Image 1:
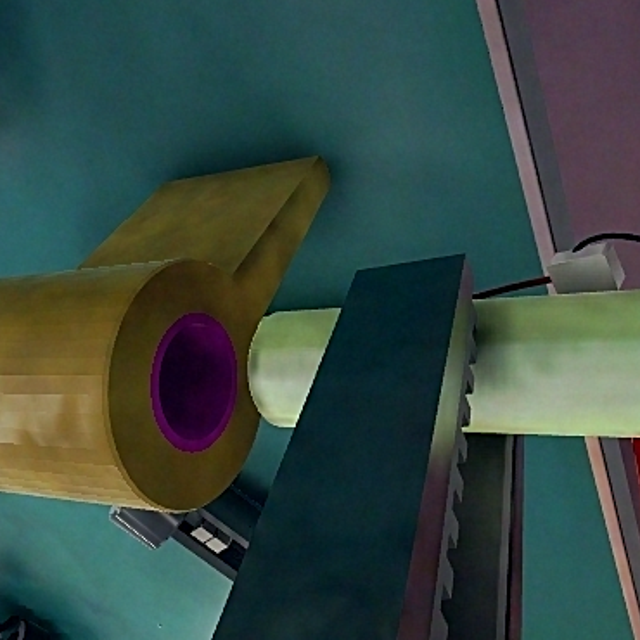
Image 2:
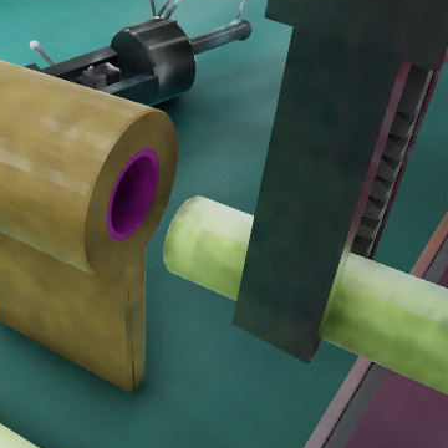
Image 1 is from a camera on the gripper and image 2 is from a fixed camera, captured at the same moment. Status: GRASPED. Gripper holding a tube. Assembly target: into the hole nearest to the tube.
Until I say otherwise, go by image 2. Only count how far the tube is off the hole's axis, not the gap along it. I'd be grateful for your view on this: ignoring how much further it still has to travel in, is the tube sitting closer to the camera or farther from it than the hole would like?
farther
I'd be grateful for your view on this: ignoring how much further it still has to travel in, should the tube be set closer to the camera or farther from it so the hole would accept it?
closer
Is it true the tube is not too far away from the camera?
No
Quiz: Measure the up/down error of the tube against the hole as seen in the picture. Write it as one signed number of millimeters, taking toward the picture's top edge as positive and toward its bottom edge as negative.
-3.1 mm
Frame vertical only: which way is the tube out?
Toward the bottom
